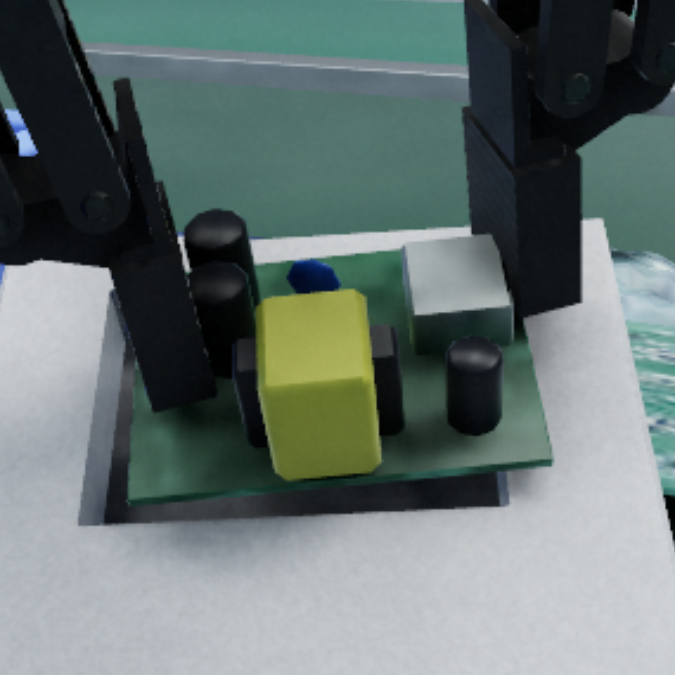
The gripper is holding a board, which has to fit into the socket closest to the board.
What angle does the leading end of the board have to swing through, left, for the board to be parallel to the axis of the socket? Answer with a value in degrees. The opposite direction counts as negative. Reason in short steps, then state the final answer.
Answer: Leading end at (330,367)
10 mm back along its center line: (323,310)
If it were straight, that would be at (324,311)
The difference has a component of 1.5 px left
At about 8.67 px/mm, that's 1.5 / 8.67 = 0.2 mm
Its back end leans asin(0.2 / 10) = 1° that way, so its leading end points right
So: 1
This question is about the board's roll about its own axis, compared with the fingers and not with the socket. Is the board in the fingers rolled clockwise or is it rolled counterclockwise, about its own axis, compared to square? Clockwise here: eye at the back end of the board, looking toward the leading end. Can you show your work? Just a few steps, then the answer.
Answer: Across its leading end, its midline runs from (136,386) to (528,347)
Square in the fingers, that would run from (138,416) to (518,319)
So it's rolled about 11° clockwise
So: Clockwise
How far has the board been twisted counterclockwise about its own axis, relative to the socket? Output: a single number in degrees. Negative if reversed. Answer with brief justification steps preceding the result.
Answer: Across its leading end, its midline runs from (136,386) to (528,347)
Matched to the socket, that would run from (136,380) to (529,353)
So it's rolled about 3° counterclockwise
So: 3
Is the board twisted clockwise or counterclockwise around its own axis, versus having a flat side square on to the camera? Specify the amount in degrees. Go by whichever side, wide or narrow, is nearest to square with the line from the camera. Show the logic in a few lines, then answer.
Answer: Across its leading end, its midline runs from (136,386) to (528,347)
Square to the camera, that would run from (136,393) to (526,340)
So it's rolled about 3° clockwise
So: 3 degrees clockwise
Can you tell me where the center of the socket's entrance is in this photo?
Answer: (292,388)
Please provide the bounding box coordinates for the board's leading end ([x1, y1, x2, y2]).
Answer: [129, 244, 553, 507]
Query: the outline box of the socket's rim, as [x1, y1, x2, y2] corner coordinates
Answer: [76, 267, 510, 526]
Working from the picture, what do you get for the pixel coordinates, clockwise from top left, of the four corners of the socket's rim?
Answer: (109,289), (480,267), (510,506), (76,526)
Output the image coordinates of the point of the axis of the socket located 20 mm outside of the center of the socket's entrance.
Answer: (275,274)
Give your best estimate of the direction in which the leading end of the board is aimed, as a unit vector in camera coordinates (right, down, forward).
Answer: [0.10, 0.62, 0.78]
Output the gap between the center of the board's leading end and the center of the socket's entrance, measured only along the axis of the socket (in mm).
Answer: 2.5
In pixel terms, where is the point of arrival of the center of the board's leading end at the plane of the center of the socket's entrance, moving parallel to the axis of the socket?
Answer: (332,380)
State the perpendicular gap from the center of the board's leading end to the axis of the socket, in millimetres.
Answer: 5.0
